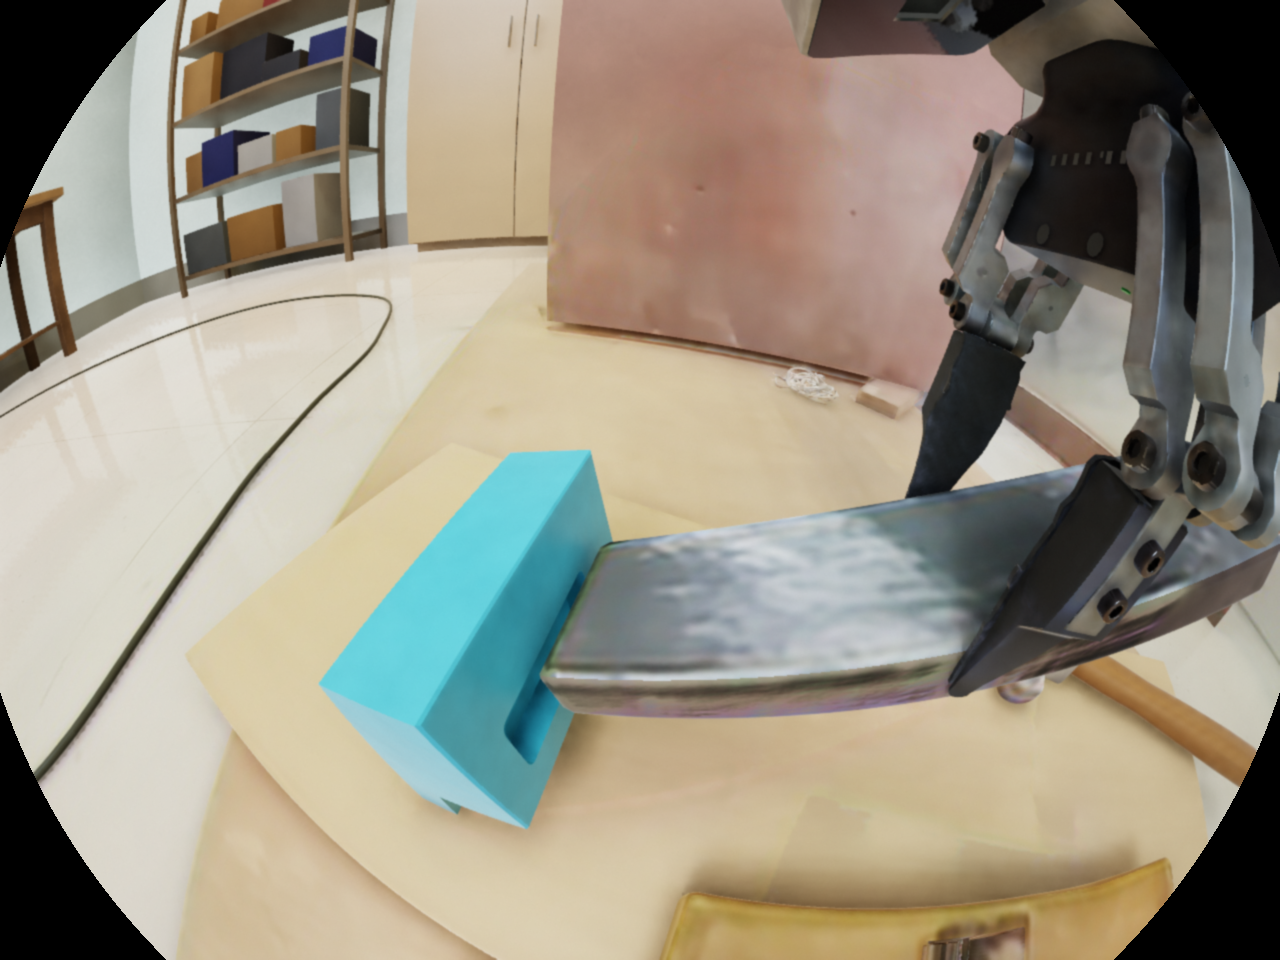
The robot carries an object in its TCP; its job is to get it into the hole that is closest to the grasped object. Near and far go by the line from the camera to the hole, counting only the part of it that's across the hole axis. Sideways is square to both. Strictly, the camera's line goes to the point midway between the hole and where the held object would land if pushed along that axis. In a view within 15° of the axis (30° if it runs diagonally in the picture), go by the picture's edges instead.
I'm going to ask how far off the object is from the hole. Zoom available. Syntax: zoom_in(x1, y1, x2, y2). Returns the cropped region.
zoom_in(360, 310, 1010, 960)
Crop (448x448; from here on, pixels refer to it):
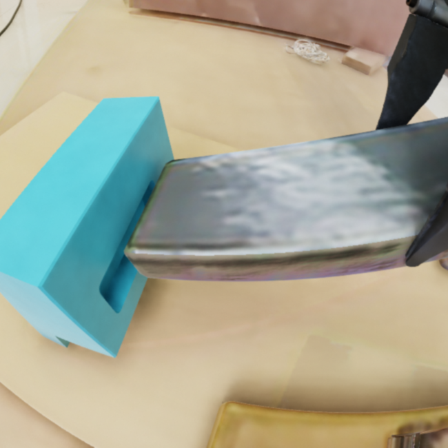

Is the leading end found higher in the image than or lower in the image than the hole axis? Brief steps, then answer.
Leading end at [152, 214], hole at [135, 243]
Gap along the axis ≈ 4.1 mm
Pushed straight in, it lands at [144, 213]
Its miss has a component of 30.8 px toward the top of the picture
Scale that way ≈ 2.16 px/mm
Offset = 30.8 / 2.16 = 14.3 mm
=> Higher

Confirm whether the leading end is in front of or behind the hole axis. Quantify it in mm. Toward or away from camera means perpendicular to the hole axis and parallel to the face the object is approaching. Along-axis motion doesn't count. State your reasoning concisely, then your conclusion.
Leading end at [152, 214], hole at [135, 243]
Gap along the axis ≈ 4.1 mm
Pushed straight in, it lands at [144, 213]
Its miss has a component of 5.1 px away from the viewer
Scale that way ≈ 0.93 px/mm
Offset = 5.1 / 0.93 = 5.5 mm
=> Behind, 5.5 mm

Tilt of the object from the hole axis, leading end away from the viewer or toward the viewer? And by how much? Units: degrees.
Away, 9°

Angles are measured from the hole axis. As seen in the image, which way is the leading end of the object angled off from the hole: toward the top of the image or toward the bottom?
bottom

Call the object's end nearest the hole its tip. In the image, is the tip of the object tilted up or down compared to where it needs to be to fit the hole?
down
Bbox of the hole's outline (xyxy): [97, 177, 163, 315]
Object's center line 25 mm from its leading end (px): [203, 212]
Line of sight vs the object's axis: 59°
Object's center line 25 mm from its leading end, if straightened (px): [205, 219]
